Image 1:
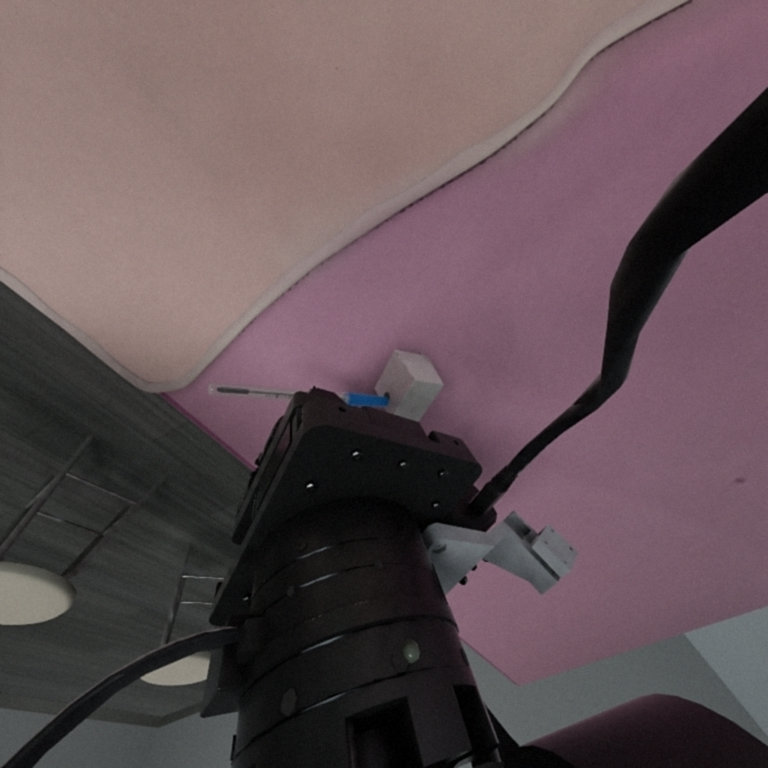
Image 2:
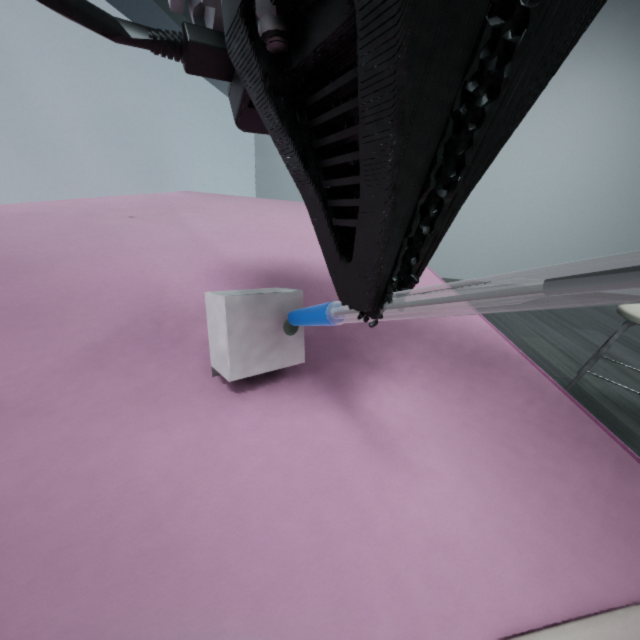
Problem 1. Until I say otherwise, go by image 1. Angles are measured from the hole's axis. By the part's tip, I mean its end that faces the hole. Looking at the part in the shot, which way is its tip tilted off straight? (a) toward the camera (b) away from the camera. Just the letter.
b

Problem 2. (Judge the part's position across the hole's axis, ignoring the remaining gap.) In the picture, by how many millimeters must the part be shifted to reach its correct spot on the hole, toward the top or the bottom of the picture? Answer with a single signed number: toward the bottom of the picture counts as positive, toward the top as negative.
-3.5 mm

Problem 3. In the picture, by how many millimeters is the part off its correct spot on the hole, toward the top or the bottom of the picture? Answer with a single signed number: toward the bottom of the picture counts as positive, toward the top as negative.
+3.5 mm

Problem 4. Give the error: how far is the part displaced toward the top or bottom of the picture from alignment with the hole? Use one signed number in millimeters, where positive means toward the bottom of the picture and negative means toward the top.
+3.5 mm

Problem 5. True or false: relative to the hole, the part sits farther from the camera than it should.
False

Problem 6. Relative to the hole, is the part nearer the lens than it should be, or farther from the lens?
Nearer
